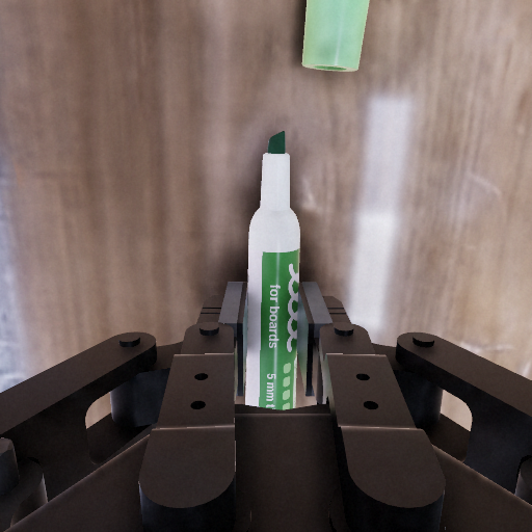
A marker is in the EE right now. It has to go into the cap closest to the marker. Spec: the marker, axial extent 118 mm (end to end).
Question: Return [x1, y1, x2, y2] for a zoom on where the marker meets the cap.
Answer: [150, 0, 420, 270]
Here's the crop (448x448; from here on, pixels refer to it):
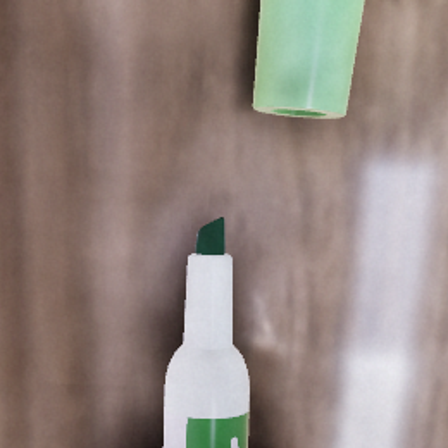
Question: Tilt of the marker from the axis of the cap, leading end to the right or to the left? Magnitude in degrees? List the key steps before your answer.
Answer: Leading end at (215, 216)
30 mm back along its center line: (211, 381)
If it were straight, that would be at (200, 380)
The difference has a component of 11.0 px to the right
At about 5.28 px/mm, that's 11.0 / 5.28 = 2.1 mm
Its rear end leans asin(2.1 / 30) = 4° that way, so its leading end points to the left
=> 4 degrees left
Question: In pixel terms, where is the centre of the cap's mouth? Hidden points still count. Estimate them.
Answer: (298, 112)
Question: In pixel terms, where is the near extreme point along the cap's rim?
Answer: (300, 109)
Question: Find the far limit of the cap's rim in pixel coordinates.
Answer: (297, 115)
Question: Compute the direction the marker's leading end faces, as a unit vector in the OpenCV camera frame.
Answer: [0.02, -0.95, -0.30]
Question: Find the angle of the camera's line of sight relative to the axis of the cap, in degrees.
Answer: 85
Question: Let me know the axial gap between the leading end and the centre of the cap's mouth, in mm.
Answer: 18.1
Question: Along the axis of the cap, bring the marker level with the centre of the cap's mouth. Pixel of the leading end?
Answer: (225, 106)
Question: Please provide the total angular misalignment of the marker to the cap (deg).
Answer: 4
